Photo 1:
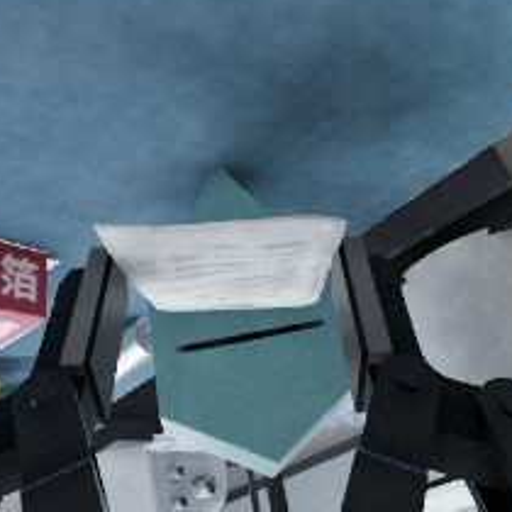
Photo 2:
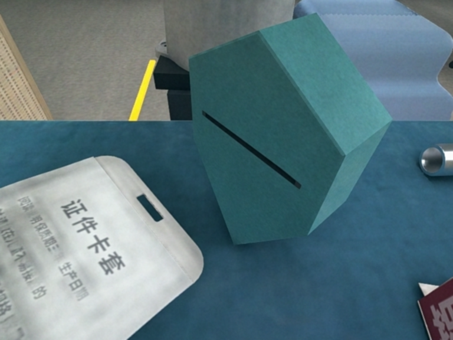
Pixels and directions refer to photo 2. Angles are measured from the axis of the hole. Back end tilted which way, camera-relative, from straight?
Toward the camera.

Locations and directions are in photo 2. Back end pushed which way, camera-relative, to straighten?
Away from the camera.

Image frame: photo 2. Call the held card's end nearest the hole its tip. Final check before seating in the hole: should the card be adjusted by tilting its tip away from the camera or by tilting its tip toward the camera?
It should be adjusted by tilting its tip 12° toward the camera.

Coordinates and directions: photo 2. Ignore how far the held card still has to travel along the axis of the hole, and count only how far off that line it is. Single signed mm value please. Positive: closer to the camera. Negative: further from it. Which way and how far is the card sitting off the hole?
9.6

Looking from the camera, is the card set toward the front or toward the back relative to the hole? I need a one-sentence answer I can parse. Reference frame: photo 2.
It is set toward the front.

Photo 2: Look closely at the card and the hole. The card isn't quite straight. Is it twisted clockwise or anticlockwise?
clockwise

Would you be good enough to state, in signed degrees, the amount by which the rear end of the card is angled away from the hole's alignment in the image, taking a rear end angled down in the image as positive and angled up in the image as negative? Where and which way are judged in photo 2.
-3°
